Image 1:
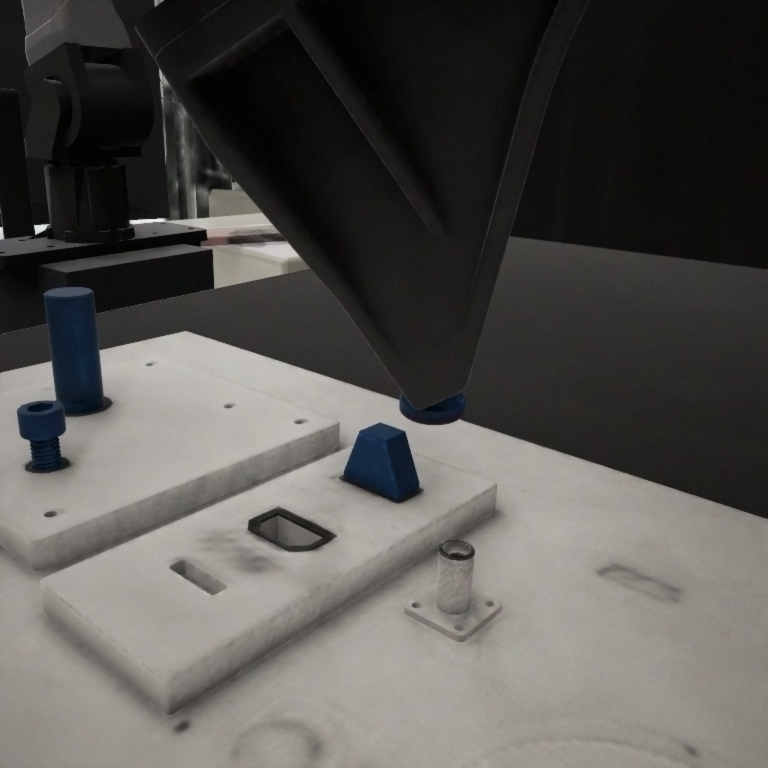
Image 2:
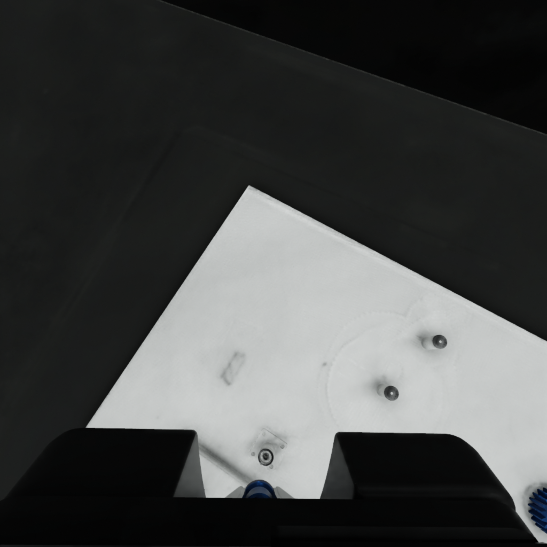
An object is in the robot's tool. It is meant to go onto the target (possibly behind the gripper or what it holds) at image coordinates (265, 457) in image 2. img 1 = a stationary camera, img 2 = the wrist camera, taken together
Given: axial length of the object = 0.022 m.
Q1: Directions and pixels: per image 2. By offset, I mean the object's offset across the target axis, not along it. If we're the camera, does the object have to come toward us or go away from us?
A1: toward us

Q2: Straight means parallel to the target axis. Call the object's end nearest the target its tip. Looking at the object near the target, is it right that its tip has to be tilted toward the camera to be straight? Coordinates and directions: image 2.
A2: Yes

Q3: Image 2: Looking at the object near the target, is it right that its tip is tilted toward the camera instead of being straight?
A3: No

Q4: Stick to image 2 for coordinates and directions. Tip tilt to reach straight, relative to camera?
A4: 1.9° toward the camera.

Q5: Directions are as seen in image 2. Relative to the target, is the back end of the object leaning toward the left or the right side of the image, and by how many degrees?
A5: Toward the right side, 5.1 degrees

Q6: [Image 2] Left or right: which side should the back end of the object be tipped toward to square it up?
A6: Left

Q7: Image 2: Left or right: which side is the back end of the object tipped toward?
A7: Right
